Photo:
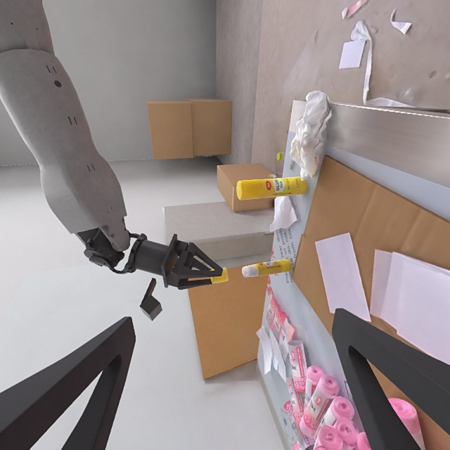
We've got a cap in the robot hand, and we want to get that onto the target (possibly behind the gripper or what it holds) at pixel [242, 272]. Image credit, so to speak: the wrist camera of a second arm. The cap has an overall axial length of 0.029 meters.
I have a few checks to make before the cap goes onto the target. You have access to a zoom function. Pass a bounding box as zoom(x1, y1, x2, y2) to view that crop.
zoom(190, 220, 290, 320)
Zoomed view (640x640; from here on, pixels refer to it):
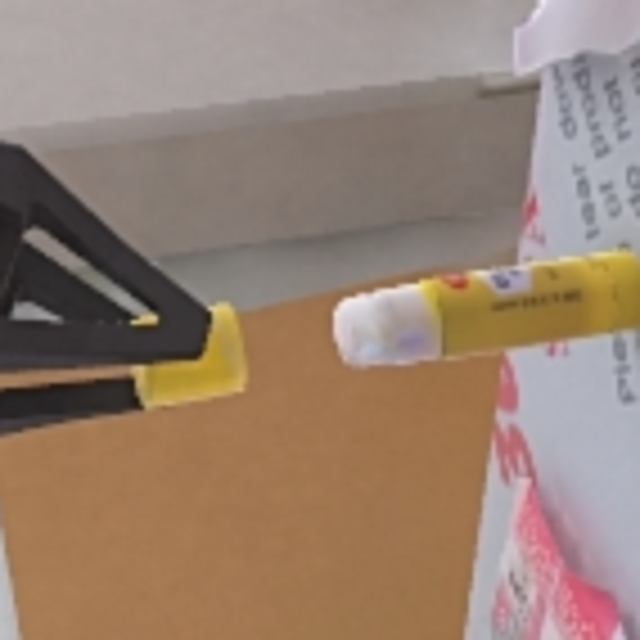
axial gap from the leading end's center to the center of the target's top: 32.2 mm
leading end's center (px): (233, 347)
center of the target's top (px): (339, 334)
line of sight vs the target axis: 74°
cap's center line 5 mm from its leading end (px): (217, 350)
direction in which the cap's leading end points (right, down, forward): [0.96, -0.13, 0.23]
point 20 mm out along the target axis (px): (275, 345)
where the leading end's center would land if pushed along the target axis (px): (337, 330)
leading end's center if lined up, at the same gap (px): (235, 351)
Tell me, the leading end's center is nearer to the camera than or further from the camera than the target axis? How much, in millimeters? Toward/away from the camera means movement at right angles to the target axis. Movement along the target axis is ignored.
Can't tell exactly from this view: somewhere between 15.0 mm nearer and 6.0 mm further. A closer look or another angle would help.
